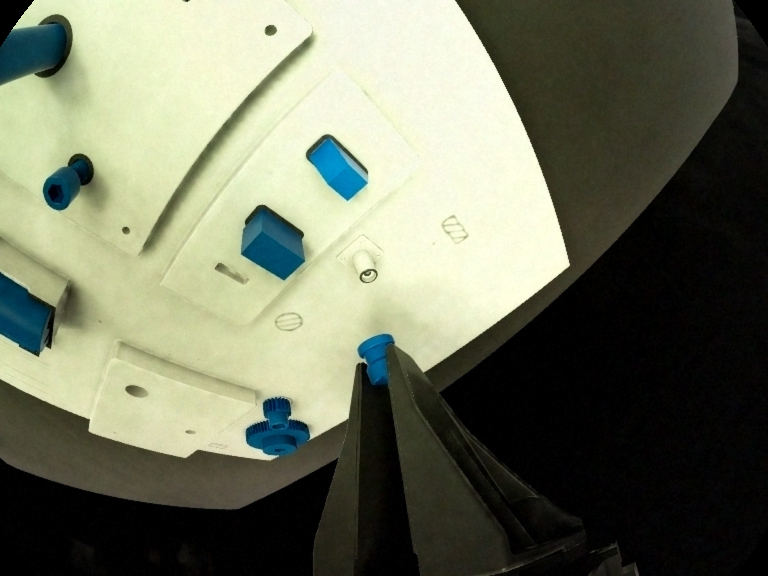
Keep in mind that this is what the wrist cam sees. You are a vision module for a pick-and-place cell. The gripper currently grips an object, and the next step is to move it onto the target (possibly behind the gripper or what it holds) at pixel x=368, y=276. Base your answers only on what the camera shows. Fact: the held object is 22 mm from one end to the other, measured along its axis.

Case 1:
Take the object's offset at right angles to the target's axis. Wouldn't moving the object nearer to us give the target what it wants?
Yes
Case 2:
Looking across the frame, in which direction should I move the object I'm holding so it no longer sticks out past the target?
To the right.
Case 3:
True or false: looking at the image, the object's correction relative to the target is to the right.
True
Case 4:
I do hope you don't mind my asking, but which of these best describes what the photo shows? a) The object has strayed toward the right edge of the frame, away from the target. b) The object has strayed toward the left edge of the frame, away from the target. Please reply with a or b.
b
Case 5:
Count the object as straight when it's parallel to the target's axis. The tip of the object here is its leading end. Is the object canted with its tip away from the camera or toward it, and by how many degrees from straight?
Tip toward the camera, 15°
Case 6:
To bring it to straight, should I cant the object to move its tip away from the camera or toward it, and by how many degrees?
Tip away from the camera, 15°
